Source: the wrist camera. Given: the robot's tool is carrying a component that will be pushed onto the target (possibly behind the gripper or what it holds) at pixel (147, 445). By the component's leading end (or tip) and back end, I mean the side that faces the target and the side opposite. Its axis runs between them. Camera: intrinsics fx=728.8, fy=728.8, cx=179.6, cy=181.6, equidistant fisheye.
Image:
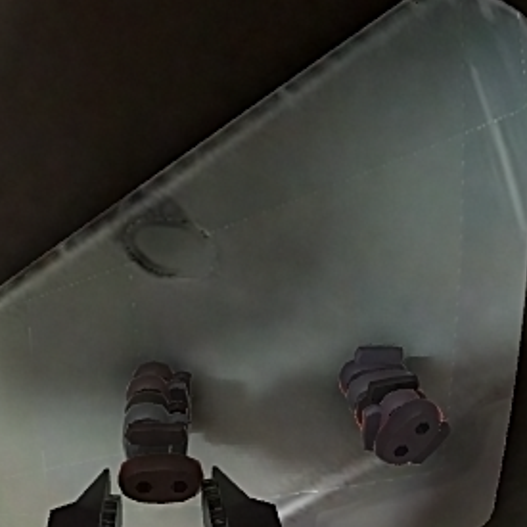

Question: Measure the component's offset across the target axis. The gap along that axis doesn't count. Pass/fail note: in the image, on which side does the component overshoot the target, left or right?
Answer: Right

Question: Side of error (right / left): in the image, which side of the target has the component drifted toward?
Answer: Right

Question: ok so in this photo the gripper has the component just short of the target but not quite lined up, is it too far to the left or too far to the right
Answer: too far to the right
